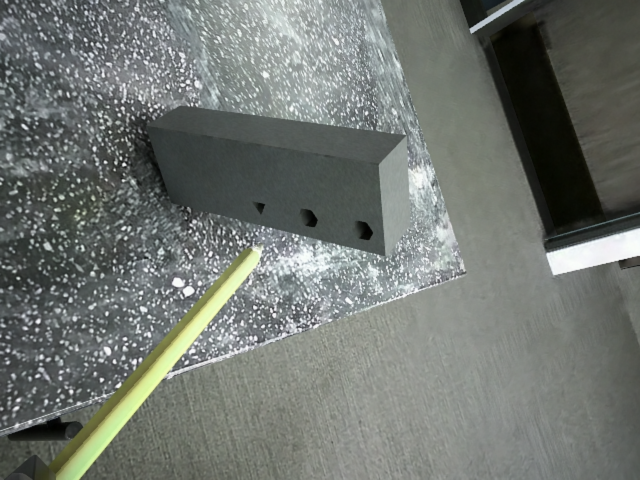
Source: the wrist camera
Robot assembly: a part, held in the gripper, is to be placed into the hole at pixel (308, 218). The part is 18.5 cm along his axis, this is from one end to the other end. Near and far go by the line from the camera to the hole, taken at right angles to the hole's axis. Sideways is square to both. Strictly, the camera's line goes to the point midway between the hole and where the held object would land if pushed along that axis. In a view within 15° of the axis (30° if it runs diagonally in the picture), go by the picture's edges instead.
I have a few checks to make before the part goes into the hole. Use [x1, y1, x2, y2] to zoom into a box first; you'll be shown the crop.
[190, 160, 350, 320]
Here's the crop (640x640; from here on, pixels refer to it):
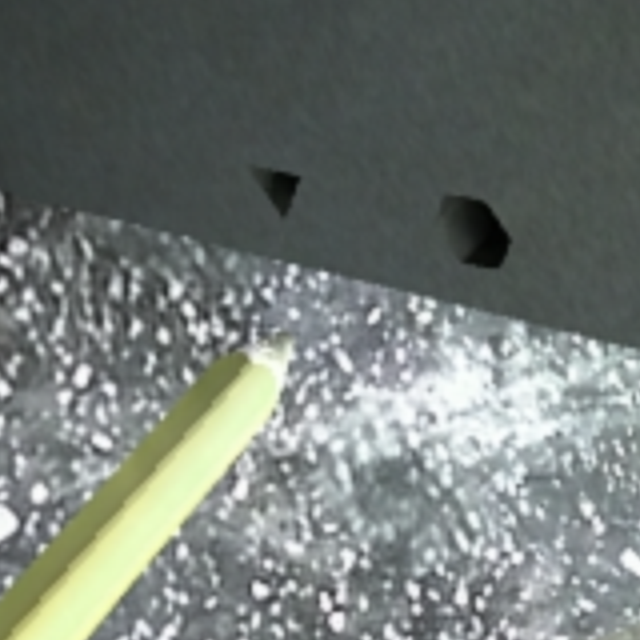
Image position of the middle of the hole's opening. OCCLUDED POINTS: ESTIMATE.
(472, 232)
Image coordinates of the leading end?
(285, 338)
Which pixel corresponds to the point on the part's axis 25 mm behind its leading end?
(183, 456)
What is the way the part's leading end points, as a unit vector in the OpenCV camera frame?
[0.32, -0.46, 0.83]
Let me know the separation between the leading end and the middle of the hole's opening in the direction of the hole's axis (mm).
22.3
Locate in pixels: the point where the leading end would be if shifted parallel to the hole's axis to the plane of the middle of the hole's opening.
(399, 229)
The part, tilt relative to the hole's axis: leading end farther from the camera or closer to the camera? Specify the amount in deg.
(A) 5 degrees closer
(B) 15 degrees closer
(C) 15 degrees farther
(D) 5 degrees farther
C
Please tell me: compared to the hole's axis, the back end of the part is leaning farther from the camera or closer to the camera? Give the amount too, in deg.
15 degrees closer
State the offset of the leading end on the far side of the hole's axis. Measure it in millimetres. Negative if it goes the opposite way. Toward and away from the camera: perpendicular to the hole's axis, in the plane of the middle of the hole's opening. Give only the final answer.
8.6
